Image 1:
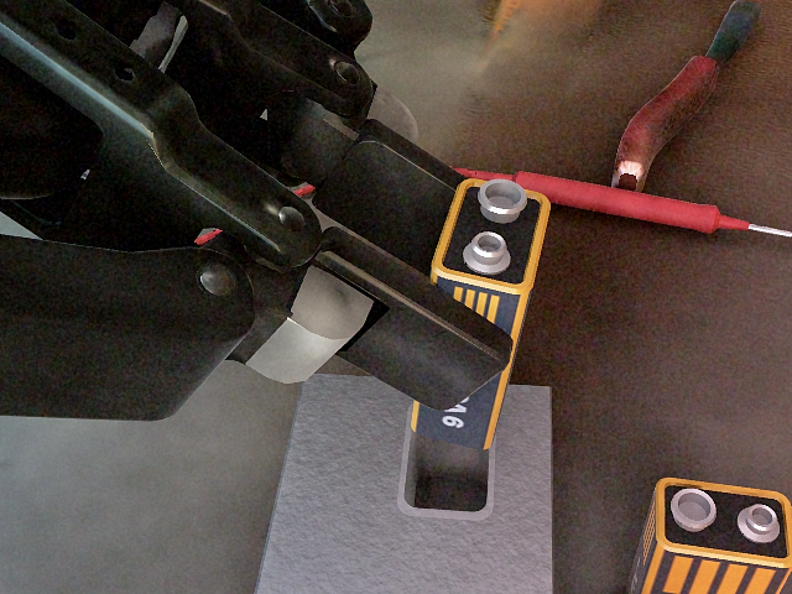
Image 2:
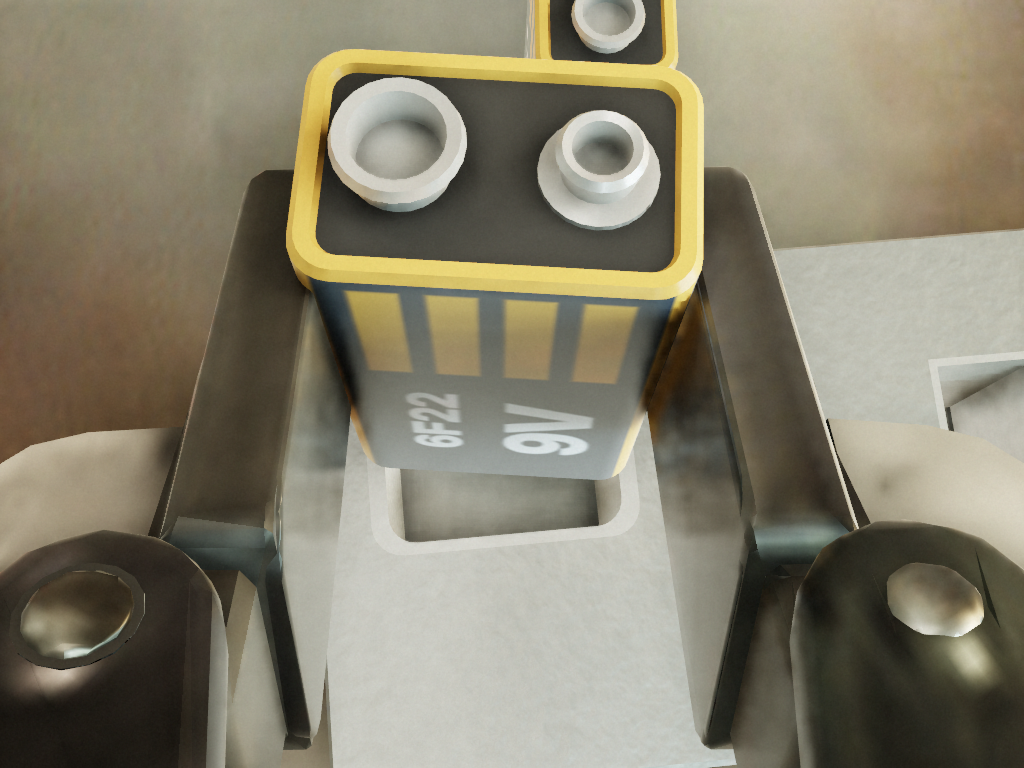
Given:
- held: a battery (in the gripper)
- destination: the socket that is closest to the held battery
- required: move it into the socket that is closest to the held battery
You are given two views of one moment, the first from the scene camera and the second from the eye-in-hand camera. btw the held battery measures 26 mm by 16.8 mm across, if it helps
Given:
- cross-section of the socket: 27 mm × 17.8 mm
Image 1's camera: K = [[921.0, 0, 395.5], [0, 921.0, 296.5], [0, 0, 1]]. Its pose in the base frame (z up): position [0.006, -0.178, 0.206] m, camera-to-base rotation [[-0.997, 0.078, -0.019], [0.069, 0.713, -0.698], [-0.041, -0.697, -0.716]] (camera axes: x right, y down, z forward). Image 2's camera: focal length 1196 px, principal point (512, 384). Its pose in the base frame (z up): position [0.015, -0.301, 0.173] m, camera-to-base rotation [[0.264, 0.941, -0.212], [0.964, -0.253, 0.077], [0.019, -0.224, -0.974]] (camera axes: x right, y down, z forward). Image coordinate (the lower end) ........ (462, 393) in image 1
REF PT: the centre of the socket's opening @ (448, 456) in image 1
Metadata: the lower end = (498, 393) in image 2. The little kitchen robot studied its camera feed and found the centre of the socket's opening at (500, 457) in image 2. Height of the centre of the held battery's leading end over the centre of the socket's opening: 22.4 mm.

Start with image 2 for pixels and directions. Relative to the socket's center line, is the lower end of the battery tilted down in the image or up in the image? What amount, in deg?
down, 6°
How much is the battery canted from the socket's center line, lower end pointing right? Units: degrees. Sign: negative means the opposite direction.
0
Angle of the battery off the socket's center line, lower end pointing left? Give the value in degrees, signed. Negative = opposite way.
0
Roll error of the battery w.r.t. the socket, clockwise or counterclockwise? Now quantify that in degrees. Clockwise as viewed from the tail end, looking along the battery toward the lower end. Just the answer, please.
clockwise, 9°
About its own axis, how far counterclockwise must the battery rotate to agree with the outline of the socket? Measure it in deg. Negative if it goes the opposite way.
9
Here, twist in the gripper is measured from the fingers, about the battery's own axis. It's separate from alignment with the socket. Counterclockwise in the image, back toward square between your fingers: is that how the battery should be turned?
Yes
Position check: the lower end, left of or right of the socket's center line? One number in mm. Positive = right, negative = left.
-0.5
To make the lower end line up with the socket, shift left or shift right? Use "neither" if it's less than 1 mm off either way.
neither
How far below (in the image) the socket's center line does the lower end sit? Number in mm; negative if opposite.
-2.7
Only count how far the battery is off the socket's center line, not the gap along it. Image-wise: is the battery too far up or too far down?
Too far up
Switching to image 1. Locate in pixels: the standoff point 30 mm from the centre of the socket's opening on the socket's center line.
(448, 369)
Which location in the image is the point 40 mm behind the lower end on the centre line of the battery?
(489, 251)
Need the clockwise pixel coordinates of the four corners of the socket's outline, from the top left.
(414, 405), (491, 410), (486, 512), (402, 506)
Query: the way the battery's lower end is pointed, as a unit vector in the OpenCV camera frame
[-0.07, 0.69, 0.72]
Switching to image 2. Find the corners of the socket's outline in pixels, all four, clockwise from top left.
(379, 393), (607, 373), (624, 523), (390, 545)
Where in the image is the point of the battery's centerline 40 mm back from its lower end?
(499, 201)
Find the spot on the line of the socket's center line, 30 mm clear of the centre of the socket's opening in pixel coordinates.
(504, 404)
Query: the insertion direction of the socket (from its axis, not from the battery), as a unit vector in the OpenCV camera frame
[-0.02, 0.22, 0.97]
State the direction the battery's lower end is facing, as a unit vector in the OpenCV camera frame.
[-0.01, 0.33, 0.94]
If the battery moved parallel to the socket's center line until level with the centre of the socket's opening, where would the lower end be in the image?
(496, 434)
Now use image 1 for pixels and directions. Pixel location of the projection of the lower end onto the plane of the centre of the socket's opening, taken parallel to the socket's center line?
(461, 456)
